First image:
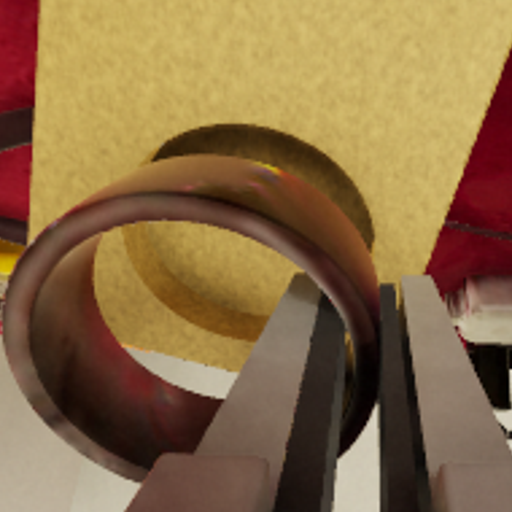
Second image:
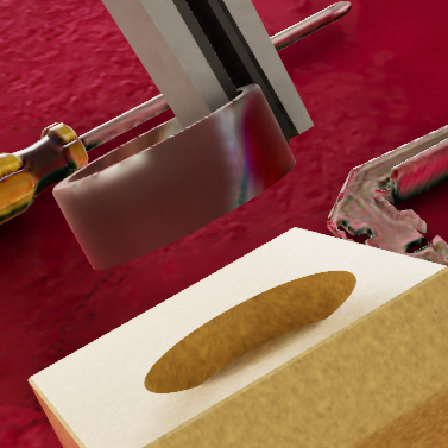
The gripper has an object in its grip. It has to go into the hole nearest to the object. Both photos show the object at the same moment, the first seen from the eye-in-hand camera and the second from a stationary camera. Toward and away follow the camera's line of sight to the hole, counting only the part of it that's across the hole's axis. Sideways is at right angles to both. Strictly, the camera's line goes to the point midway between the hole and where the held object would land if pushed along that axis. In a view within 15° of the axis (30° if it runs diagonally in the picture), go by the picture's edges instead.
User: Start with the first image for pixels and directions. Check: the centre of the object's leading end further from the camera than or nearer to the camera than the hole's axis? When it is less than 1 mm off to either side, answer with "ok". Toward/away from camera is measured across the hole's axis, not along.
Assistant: nearer
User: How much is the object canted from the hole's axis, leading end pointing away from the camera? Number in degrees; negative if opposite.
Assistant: 3
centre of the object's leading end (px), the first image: [224, 297]
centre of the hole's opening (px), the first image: [248, 241]
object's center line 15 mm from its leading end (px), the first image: [196, 352]
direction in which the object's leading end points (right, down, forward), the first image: [0.03, -0.40, 0.92]
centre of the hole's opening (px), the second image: [249, 329]
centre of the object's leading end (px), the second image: [194, 213]
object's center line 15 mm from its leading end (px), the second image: [159, 145]
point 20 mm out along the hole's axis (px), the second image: [204, 239]
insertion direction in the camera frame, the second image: [0.43, 0.89, 0.14]
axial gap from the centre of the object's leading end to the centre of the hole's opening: 25.0 mm
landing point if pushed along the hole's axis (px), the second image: [250, 324]
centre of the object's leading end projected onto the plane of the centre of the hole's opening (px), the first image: [256, 230]
